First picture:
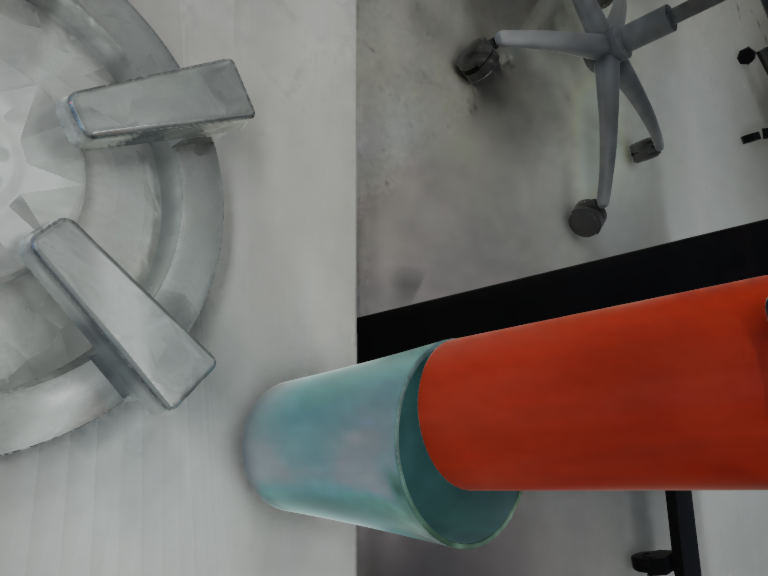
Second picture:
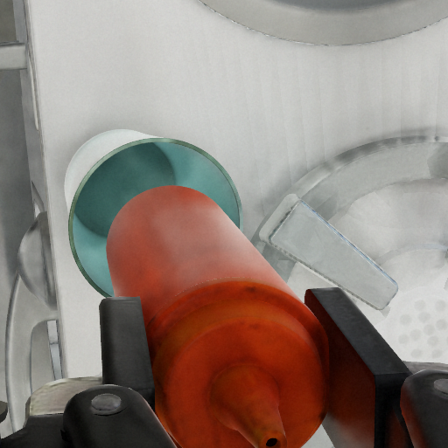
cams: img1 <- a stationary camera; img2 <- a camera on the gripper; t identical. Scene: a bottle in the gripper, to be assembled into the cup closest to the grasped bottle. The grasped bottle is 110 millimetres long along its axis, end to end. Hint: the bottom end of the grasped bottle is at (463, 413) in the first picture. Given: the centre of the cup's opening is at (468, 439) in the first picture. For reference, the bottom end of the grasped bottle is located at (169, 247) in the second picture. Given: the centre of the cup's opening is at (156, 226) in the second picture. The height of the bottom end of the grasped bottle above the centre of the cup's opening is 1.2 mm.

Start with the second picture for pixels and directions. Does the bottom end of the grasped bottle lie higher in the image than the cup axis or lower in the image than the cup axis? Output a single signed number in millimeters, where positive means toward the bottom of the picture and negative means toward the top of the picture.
+6
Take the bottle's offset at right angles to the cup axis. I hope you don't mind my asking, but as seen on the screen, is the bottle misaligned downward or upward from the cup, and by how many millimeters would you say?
Downward, 6 mm
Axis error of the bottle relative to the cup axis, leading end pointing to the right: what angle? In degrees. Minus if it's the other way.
+3
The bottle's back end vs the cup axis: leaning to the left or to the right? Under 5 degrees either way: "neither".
neither
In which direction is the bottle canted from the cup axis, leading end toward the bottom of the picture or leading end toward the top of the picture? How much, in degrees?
2 degrees up
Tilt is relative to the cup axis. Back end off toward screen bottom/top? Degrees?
Toward screen bottom, 2°
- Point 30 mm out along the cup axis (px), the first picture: (585, 435)
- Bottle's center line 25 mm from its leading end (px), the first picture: (562, 402)
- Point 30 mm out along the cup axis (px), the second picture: (180, 252)
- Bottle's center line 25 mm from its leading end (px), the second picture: (183, 275)
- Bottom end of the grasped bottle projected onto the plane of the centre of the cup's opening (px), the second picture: (168, 246)
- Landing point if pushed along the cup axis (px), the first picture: (459, 413)
